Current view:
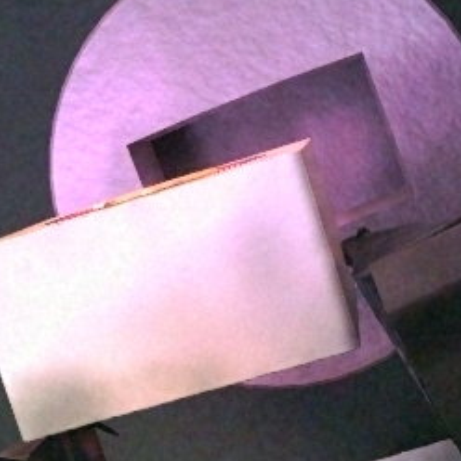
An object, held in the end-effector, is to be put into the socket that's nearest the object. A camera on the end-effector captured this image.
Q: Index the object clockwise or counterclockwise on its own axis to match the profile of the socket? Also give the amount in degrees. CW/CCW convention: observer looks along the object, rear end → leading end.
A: counterclockwise, 4 deg
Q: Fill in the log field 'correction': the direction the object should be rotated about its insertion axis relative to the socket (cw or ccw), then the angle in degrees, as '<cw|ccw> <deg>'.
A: ccw 4
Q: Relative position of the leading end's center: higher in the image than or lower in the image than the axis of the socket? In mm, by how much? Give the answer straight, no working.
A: lower, 9.7 mm
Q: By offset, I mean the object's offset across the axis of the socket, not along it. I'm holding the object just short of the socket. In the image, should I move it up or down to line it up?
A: up
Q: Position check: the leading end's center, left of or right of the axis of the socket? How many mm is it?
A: left, 7.3 mm
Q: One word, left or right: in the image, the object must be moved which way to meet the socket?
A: right
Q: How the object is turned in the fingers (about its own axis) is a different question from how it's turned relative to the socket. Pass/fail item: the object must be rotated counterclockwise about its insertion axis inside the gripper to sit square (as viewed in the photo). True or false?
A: True
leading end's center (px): (201, 252)
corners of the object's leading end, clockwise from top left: (50, 218), (311, 137), (356, 287), (98, 361)
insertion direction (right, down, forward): [0.11, -0.14, 0.98]
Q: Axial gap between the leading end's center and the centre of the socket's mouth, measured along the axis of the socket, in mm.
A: Unclear from nearly end-on: roughly 27 to 45 mm. A look from the side would settle it.
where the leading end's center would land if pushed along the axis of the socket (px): (225, 227)
